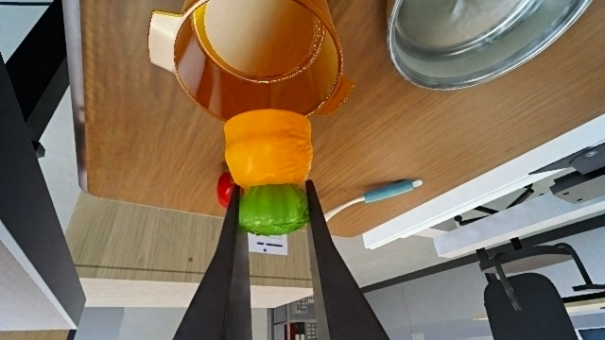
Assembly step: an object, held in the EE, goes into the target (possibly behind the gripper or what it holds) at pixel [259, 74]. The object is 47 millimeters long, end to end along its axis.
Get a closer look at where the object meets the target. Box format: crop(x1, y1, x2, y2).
crop(70, 0, 410, 340)
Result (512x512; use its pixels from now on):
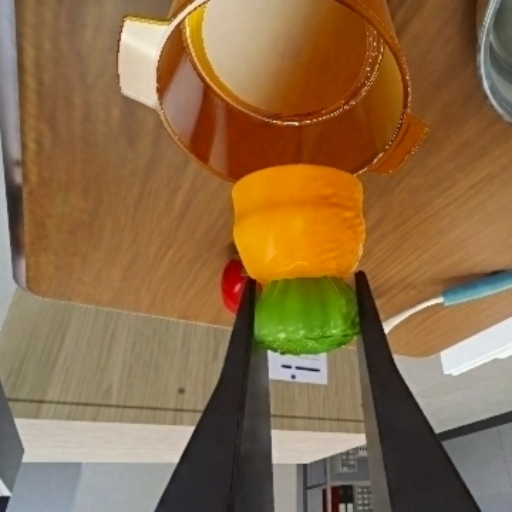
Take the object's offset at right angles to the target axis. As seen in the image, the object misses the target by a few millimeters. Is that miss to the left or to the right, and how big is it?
To the right, 4 mm
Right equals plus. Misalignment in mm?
4 mm
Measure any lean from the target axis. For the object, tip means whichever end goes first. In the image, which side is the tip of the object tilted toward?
Left
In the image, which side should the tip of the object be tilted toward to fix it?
Right
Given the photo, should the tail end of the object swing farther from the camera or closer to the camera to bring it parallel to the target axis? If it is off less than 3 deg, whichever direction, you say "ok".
closer
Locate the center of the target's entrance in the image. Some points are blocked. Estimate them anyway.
(285, 112)
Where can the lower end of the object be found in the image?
(298, 191)
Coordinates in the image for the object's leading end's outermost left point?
(232, 192)
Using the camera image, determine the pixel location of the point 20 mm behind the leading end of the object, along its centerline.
(301, 257)
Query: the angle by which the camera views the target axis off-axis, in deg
39.1
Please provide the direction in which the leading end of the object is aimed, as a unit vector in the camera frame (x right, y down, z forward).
[-0.07, -0.97, 0.25]
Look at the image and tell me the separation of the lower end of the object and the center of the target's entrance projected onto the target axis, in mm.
34
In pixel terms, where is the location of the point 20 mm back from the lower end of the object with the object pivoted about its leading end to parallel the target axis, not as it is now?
(298, 248)
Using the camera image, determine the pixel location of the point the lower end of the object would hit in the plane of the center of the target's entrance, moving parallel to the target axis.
(298, 112)
